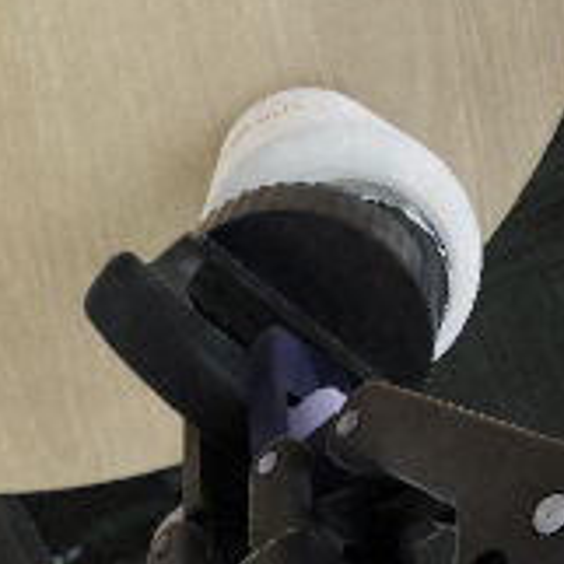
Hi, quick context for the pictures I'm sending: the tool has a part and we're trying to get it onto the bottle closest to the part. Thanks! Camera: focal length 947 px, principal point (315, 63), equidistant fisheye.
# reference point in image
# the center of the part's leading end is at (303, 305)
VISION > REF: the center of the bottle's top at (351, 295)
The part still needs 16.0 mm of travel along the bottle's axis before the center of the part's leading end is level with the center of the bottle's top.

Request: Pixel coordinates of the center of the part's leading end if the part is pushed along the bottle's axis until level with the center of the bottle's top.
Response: (299, 289)
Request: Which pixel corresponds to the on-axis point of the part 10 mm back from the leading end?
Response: (298, 322)
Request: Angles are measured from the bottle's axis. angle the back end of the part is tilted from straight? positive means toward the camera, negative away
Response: -7°
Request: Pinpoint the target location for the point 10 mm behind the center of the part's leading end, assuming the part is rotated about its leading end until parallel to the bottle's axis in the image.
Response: (305, 316)
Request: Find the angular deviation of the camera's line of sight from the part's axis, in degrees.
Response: 26
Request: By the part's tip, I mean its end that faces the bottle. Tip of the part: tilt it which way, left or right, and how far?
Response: 11° to the left
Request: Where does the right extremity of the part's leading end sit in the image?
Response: (434, 278)
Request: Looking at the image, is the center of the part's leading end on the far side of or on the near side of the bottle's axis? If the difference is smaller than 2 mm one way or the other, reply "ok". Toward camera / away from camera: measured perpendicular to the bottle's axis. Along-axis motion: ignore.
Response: Near side
